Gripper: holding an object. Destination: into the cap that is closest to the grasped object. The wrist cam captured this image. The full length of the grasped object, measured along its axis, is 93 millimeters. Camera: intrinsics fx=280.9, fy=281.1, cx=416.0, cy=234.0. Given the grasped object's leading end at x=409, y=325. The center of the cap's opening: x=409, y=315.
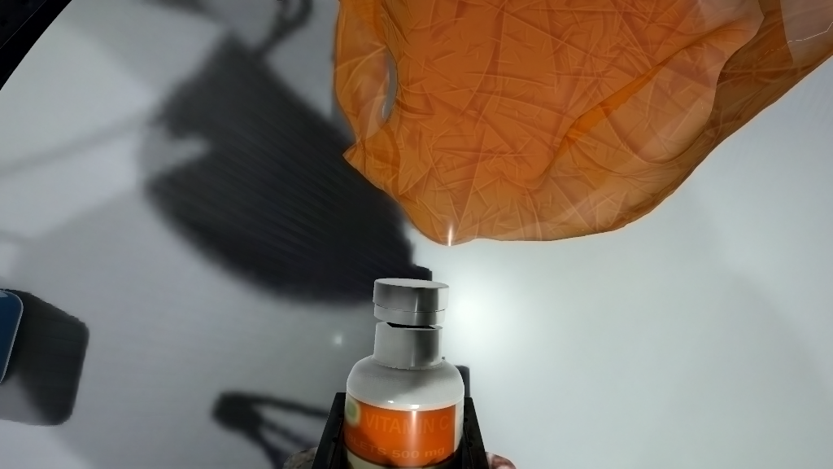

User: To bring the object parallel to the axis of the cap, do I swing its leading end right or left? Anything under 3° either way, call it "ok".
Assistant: ok
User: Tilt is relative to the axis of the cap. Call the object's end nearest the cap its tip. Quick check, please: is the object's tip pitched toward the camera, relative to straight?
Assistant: No
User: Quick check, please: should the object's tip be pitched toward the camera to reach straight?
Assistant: Yes
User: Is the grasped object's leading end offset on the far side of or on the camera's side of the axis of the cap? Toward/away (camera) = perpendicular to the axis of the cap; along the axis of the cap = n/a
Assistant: camera's side
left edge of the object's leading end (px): x=376, y=323
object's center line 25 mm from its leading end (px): x=406, y=380
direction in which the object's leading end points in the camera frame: [0.06, -0.98, 0.20]
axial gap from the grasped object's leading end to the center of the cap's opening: 2.7 mm
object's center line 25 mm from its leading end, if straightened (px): x=405, y=377
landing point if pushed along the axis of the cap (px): x=410, y=319
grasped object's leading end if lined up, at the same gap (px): x=409, y=321
